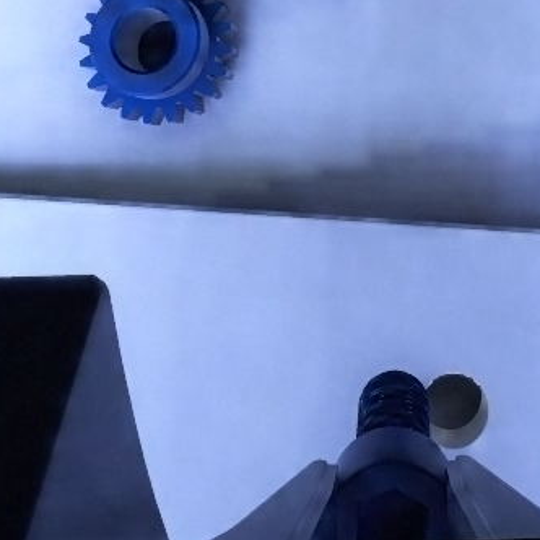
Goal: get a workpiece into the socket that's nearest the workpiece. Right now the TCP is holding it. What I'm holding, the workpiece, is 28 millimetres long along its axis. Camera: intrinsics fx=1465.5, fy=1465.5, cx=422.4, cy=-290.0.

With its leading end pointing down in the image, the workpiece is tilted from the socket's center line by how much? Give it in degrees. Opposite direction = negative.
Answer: -14
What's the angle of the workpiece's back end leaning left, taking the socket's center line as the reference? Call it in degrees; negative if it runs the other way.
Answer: 1
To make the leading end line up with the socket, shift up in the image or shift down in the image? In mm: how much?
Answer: Down, 5.1 mm
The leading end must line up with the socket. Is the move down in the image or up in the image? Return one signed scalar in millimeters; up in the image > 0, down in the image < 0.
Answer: -5.1
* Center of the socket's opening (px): (453, 410)
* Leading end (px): (393, 403)
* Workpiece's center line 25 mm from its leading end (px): (391, 511)
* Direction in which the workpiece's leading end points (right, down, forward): [-0.01, 0.05, 1.00]
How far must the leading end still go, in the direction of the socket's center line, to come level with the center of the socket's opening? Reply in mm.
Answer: Can't tell exactly when looking along the axis: about 26 to 48 mm. A side view would settle it.
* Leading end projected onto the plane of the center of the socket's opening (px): (393, 369)
